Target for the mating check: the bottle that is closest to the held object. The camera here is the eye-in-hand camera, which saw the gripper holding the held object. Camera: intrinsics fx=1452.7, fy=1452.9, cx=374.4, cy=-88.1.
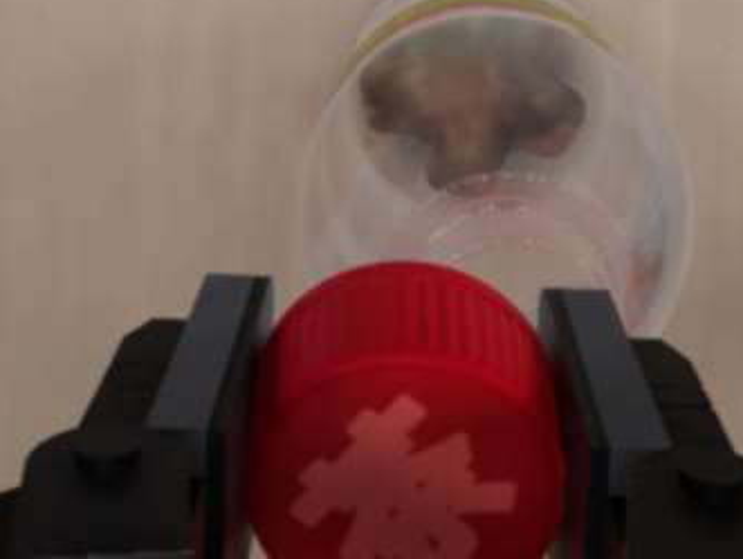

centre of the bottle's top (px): (515, 350)
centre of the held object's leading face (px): (404, 394)
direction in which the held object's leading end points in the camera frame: [0.03, -0.25, 0.97]
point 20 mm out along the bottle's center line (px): (524, 419)
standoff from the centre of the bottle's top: 15.0 mm
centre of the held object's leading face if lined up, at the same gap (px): (521, 400)
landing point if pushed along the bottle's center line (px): (408, 345)
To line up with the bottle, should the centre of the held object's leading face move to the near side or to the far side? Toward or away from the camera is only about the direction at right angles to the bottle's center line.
far side
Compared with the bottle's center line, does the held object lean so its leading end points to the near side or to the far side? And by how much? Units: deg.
13 degrees to the near side
